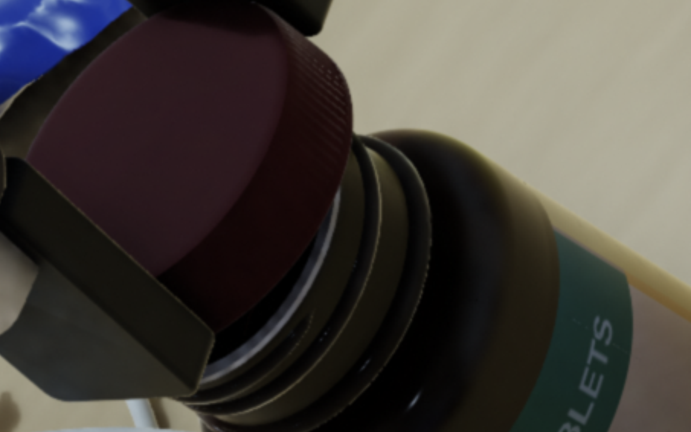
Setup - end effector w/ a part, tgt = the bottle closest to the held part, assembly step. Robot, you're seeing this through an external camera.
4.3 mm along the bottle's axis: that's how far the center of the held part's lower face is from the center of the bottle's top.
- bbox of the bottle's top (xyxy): [103, 94, 337, 384]
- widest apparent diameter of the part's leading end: 375 px
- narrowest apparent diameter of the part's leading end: 211 px
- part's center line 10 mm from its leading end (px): x=149, y=151
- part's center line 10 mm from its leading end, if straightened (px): x=145, y=161
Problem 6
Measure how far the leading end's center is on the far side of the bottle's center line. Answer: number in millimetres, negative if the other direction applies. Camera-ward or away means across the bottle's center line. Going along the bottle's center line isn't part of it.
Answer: 0
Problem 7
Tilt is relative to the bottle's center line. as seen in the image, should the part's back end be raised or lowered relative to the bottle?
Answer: it should be lowered.
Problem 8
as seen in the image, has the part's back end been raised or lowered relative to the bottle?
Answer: it's been raised.
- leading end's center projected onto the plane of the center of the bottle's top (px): x=234, y=215
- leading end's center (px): x=208, y=199
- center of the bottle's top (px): x=219, y=238
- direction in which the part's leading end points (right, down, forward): [0.60, 0.52, 0.60]
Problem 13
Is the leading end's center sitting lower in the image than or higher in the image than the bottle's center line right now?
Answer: higher
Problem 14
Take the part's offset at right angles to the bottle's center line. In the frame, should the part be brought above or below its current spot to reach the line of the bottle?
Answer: Below
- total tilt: 7 degrees
